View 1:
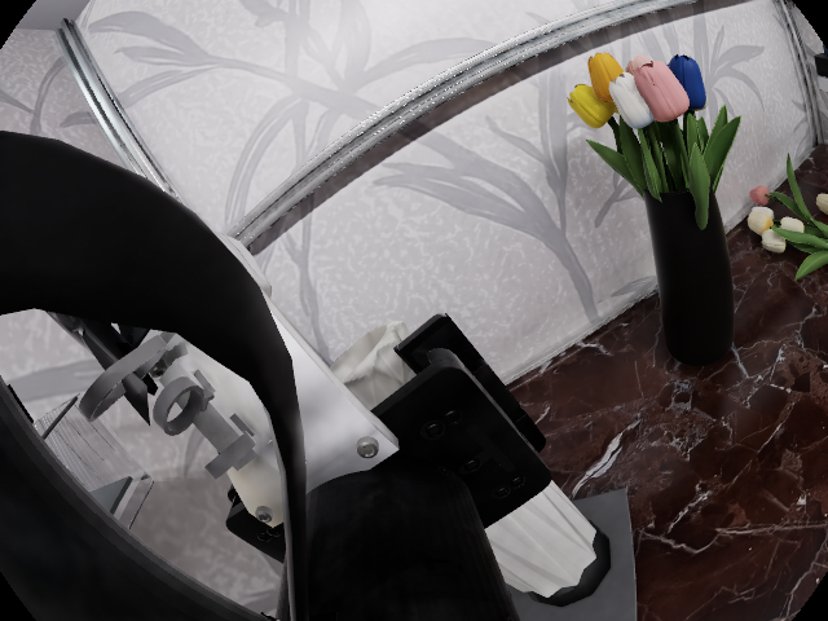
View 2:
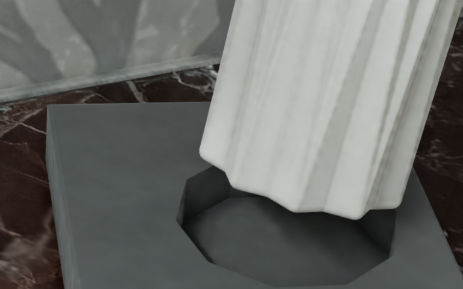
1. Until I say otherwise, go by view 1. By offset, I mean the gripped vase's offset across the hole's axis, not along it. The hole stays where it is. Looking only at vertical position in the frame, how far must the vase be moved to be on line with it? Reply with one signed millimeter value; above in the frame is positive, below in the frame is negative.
-4.5 mm
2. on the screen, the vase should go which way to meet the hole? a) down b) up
a
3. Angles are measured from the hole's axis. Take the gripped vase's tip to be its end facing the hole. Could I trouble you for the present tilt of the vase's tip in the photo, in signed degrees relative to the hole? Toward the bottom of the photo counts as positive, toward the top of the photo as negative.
+11.8°
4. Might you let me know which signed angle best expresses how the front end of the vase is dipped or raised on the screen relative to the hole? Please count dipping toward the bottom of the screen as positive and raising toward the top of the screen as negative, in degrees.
+11.8°
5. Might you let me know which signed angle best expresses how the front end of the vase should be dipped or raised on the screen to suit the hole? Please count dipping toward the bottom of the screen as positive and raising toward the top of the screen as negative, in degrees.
-11.8°
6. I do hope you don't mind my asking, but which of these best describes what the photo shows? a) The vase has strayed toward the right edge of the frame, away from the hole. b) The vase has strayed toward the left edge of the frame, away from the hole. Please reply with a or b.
b
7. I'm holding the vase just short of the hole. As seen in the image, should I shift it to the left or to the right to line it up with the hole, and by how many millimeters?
To the right, 3.4 mm
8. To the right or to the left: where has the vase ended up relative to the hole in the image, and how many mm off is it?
To the left, 3.4 mm
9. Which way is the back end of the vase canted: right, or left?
It's canted left.
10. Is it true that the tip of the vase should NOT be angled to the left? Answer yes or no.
no
